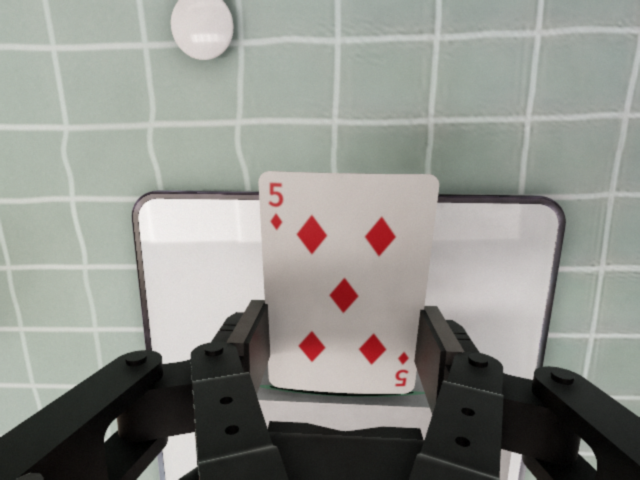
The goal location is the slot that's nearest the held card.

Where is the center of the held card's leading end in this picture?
(340, 391)
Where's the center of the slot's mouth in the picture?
(341, 392)
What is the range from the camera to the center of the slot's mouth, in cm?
17.7 cm
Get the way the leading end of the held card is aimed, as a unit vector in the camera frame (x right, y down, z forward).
[-0.01, 0.92, 0.39]
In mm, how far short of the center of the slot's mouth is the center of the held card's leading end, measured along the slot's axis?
4.9 mm
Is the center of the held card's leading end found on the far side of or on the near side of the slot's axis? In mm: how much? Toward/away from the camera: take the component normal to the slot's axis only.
Near side, 6.4 mm
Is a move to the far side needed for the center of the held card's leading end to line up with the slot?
Yes
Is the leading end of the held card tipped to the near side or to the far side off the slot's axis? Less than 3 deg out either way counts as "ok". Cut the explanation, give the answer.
Far side
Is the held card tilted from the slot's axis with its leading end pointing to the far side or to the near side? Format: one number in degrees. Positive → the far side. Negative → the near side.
8.8
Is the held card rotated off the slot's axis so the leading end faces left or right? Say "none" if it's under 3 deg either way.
none
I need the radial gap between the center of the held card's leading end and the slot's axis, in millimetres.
6.4 mm
